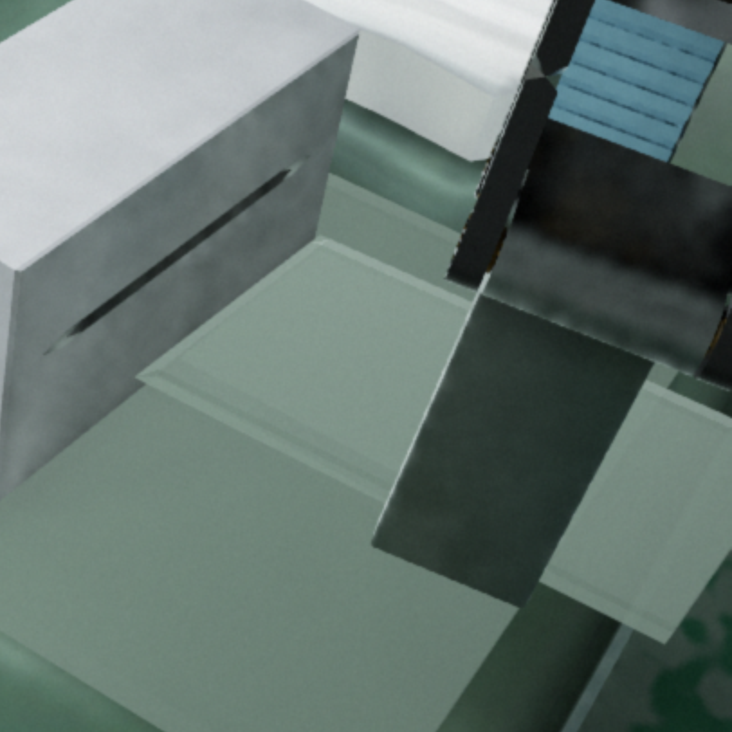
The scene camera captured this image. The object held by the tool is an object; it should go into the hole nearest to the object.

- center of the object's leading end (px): [233, 301]
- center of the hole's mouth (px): [185, 248]
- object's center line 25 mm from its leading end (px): [360, 361]
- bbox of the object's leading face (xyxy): [137, 234, 317, 376]
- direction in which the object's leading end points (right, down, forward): [-0.81, -0.38, 0.44]
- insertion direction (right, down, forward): [-0.76, -0.46, 0.46]
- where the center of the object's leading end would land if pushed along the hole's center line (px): [177, 267]
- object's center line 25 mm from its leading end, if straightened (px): [352, 373]
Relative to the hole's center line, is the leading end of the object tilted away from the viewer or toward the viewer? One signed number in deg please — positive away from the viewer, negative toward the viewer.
-1
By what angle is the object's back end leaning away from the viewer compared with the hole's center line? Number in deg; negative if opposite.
1
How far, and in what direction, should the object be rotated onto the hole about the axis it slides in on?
8 degrees counterclockwise
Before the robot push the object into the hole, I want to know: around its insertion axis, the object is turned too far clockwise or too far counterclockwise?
Too far clockwise
